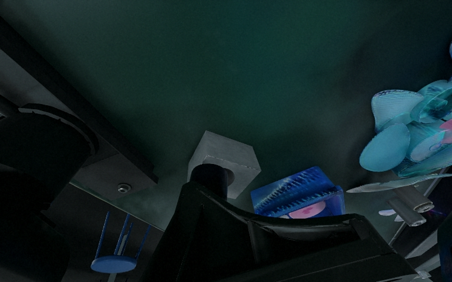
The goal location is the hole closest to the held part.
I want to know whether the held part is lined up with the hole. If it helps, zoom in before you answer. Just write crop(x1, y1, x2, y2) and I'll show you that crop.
crop(140, 100, 240, 200)
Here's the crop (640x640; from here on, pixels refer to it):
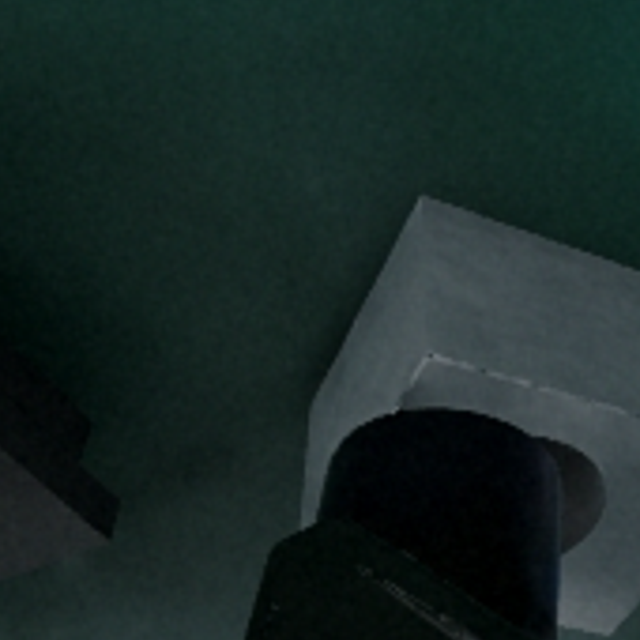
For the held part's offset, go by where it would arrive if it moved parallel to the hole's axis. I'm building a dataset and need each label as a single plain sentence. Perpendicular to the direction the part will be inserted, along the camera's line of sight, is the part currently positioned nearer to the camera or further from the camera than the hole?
It is positioned nearer to the camera.
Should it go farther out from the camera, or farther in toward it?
Farther out from the camera, 25 mm.
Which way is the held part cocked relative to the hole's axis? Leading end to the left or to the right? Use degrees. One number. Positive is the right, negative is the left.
+9
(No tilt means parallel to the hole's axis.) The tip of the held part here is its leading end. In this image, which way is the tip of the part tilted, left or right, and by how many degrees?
Right, 9 degrees
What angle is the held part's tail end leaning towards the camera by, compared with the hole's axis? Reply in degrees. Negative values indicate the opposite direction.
-5
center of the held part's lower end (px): (445, 479)
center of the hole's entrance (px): (501, 509)
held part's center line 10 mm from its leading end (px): (438, 534)
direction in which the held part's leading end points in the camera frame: [0.04, -0.68, 0.73]
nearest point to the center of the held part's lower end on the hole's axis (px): (507, 566)
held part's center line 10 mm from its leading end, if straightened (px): (448, 531)
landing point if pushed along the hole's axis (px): (442, 421)
